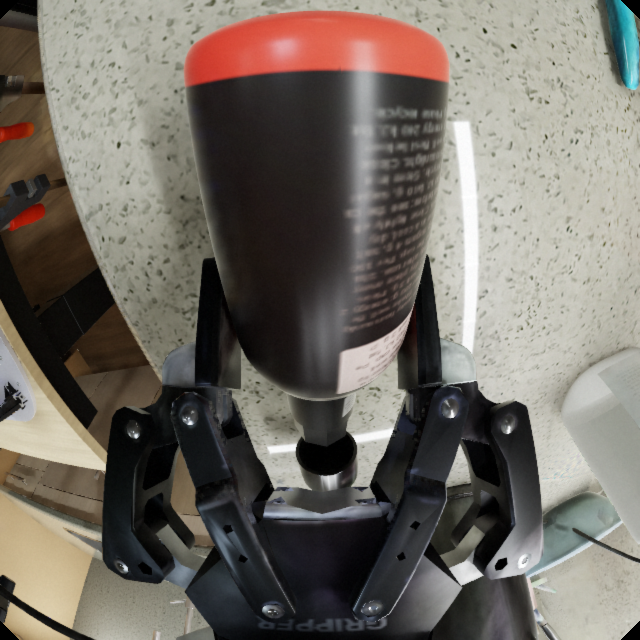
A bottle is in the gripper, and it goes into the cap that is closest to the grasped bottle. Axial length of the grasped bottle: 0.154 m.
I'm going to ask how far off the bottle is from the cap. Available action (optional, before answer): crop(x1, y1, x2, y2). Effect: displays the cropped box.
crop(150, 260, 500, 610)
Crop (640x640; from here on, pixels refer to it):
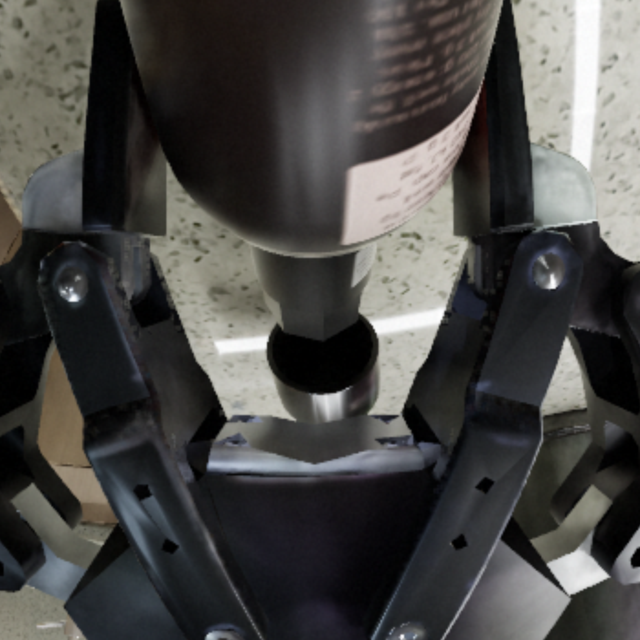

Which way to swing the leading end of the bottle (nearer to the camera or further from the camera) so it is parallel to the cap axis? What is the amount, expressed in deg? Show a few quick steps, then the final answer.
If it were straight, the bottle would be seen about 41° from end-on
It's seen about 24° from end-on
Its back end leans 41 - 24 = 17° nearer to the camera, so its leading end points further from the camera
So: 17° nearer

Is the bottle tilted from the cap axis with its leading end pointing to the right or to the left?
left

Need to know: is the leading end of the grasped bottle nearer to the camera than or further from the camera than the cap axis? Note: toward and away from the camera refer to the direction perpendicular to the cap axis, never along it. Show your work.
Leading end at (315, 295), cap at (322, 346)
Gap along the axis ≈ 16.0 mm
Pushed straight in, it lands at (319, 328)
Its miss has a component of 17.5 px further from the camera
Scale that way ≈ 2.65 px/mm
Offset = 17.5 / 2.65 = 6.6 mm
So: further
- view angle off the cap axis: 35°
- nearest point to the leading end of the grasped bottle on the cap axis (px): (317, 312)
